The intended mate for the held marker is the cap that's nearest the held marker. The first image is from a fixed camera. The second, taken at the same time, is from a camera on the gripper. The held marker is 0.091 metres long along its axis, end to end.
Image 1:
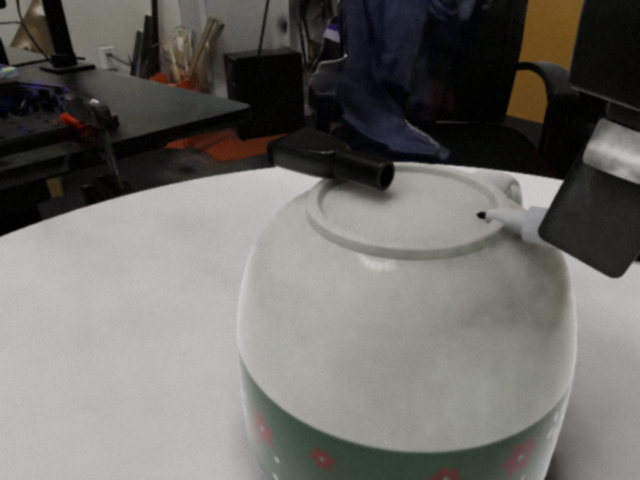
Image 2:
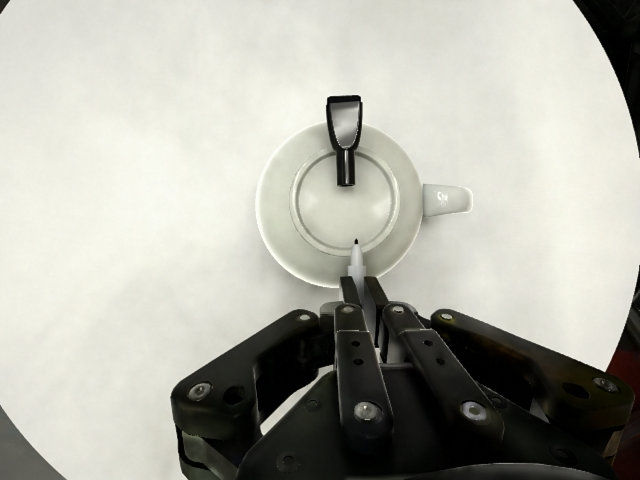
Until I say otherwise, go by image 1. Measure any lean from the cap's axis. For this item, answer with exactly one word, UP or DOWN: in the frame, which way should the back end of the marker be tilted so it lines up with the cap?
DOWN

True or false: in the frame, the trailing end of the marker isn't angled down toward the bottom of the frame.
True

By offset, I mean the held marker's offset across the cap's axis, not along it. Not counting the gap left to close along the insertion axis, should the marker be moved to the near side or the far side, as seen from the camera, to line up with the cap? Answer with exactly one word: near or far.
near

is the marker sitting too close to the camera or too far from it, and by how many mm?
too far from the camera, 8.0 mm

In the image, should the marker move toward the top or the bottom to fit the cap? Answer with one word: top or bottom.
top

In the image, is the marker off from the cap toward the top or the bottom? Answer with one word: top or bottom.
bottom

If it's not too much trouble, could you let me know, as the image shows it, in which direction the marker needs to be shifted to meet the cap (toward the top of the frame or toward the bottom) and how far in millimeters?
Toward the top of the frame, 3.4 mm

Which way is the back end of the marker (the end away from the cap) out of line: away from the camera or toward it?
Toward it

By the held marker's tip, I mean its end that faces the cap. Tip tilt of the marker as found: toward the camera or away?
As found, the tip is tilted 5.6° away from the camera.

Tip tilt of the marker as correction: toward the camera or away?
As correction, the tip should be tilted 5.6° toward the camera.
